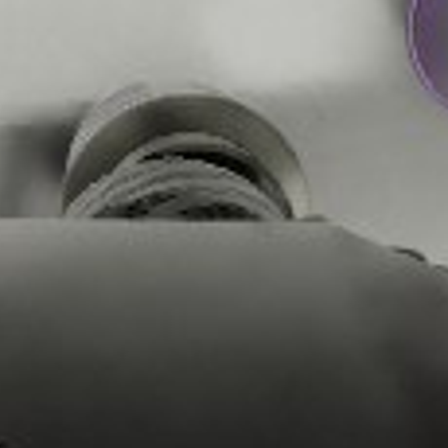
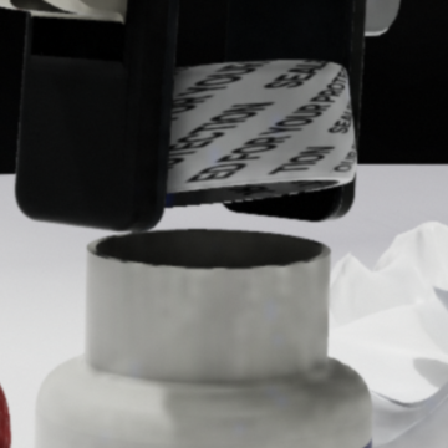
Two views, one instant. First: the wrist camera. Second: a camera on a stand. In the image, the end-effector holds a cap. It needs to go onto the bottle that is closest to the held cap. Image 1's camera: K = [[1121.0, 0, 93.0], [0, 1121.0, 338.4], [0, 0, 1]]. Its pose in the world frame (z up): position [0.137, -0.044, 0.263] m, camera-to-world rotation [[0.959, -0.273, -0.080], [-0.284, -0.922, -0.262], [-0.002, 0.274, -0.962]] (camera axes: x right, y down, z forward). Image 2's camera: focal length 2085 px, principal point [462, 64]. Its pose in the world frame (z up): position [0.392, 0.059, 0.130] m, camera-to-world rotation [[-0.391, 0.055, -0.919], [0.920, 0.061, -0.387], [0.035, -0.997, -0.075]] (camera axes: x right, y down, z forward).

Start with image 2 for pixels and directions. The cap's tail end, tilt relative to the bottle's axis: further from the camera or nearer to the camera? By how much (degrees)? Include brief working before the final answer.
If it were straight, the cap would be seen about 82° from end-on
It's seen about 94° from end-on
Its tail end leans 94 - 82 = 12° further from the camera, so its leading end points nearer to the camera
So: Further, 12°
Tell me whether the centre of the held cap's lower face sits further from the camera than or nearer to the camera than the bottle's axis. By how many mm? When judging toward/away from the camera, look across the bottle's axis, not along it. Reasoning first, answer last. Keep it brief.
Image 2: leading end at [218, 195], bottle at [209, 248]
Image 1: leading end at [171, 272], bottle at [195, 245]
Let g be the gap along the axis, d the offset away from image 2's camera, and s the offset to the right in image 2
s ≈ 1.0 mm
In image 2 it looks 7.4 mm out along the axis: 0.99 g + 0.16 d = 7.4
In image 1 it looks -5.2 mm across the axis (right is positive): -0.93 d - 0.36 s = -5.2
Solving: g = 6.6 mm, d = 5.2 mm
So: Further, 5.2 mm
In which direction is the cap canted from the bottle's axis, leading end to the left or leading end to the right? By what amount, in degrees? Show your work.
Leading end at [218, 195]
10 mm back along its center line: [211, 124]
If it were straight, that would be at [220, 124]
The difference has a component of 9.0 px to the left
At about 7.17 px/mm, that's 9.0 / 7.17 = 1.3 mm
Its tail end leans asin(1.3 / 10) = 7° that way, so its leading end points to the right
So: Right, 7°
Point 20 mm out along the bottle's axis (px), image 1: [207, 271]
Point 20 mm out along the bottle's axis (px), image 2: [213, 103]
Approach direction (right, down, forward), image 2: [-0.03, 1.00, 0.07]
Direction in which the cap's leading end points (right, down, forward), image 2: [0.11, 0.99, -0.11]
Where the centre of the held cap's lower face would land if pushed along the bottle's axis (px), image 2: [217, 242]
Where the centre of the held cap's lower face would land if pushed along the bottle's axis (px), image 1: [168, 263]
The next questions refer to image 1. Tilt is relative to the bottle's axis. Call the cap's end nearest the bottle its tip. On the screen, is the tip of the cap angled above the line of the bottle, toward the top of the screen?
Yes
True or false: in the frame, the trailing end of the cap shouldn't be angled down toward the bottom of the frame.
True
